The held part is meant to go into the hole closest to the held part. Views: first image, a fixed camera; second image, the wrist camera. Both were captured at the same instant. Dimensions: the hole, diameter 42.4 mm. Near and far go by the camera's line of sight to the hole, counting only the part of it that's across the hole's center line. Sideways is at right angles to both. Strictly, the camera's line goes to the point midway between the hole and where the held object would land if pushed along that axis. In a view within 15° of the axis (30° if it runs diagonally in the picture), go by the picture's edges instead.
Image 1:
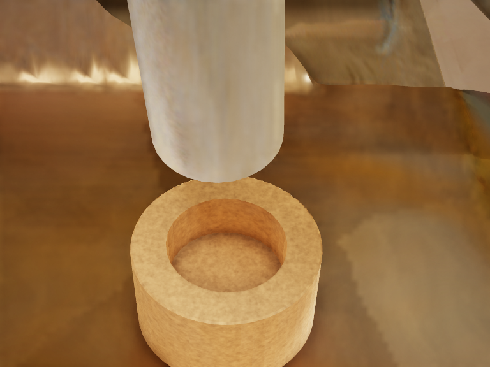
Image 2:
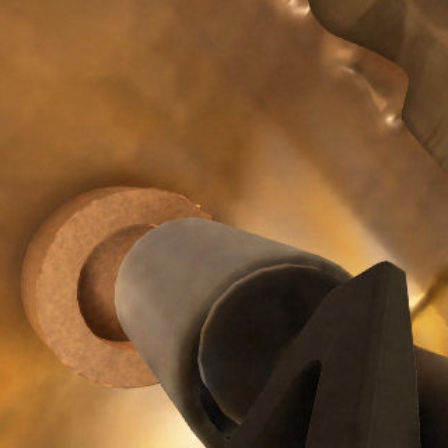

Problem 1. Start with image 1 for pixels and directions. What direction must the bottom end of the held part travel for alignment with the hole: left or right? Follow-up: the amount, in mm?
right, 3.0 mm
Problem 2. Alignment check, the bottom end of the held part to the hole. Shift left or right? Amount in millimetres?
right, 3.0 mm
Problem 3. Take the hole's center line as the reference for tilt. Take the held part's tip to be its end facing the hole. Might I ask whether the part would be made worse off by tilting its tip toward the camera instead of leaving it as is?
No
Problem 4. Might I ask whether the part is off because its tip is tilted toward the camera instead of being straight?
No
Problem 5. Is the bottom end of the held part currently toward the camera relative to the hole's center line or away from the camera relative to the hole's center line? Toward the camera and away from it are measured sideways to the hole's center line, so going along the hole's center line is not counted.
away
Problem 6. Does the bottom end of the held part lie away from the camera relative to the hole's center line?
yes
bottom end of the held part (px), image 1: (217, 131)
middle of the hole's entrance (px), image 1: (226, 243)
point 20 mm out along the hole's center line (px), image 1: (226, 205)
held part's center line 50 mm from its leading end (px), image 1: (212, 7)
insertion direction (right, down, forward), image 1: [-0.02, 0.69, 0.73]
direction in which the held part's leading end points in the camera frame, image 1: [0.00, 0.61, 0.79]
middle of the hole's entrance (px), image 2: (141, 287)
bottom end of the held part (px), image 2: (187, 288)
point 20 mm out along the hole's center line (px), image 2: (157, 293)
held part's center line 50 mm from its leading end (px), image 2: (231, 323)
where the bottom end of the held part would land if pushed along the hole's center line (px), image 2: (143, 272)
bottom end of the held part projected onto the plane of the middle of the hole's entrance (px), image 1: (218, 234)
